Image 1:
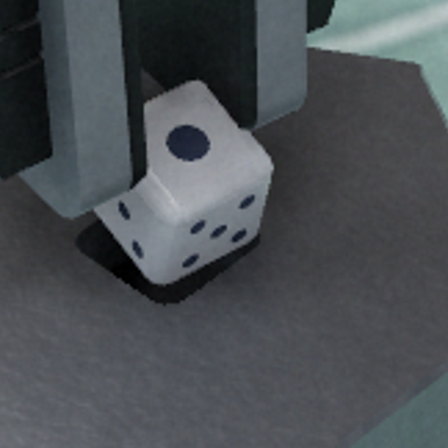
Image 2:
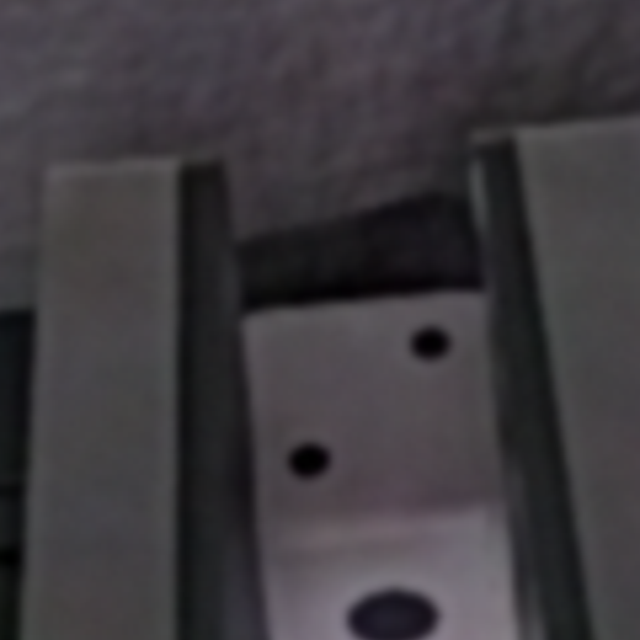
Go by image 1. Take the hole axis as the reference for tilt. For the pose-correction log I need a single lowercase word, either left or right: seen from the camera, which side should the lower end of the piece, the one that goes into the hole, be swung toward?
right

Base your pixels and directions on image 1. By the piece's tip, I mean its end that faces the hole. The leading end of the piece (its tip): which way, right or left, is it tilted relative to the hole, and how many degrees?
Left, 8.3°

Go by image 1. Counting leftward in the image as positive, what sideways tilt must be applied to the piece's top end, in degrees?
8.3°

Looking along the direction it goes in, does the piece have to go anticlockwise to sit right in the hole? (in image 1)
Yes

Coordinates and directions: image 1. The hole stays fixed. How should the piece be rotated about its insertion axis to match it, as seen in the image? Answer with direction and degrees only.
counterclockwise 9.6 degrees

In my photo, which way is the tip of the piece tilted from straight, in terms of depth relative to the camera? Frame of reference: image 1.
Away from the camera

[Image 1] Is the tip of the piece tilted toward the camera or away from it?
away

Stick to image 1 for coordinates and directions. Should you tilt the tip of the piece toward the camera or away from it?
toward
